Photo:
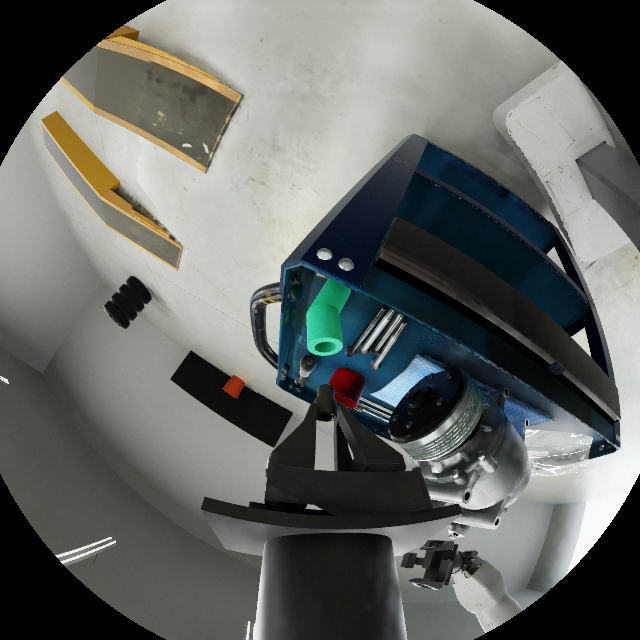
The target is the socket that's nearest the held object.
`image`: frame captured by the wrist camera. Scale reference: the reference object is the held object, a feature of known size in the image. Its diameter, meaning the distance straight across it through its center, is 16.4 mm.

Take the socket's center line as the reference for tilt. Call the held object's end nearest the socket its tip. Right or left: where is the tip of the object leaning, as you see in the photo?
right
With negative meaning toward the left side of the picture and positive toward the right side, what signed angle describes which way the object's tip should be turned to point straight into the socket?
-5°
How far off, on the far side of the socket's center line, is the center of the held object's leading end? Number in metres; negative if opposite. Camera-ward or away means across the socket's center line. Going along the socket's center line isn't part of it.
0.0025
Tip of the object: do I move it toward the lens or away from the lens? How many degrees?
Toward the lens, 12°
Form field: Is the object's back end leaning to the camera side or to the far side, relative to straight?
The back end leans 12° to the camera side.
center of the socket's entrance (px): (325, 347)
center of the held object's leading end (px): (326, 387)
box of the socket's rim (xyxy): [314, 341, 336, 352]
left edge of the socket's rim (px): (314, 348)
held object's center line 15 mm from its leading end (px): (325, 405)
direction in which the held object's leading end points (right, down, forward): [0.04, -0.67, 0.74]
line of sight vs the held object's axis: 58°
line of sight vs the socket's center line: 60°
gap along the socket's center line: 0.0340 m
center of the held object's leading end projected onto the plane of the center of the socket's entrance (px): (323, 349)
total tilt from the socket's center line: 13°
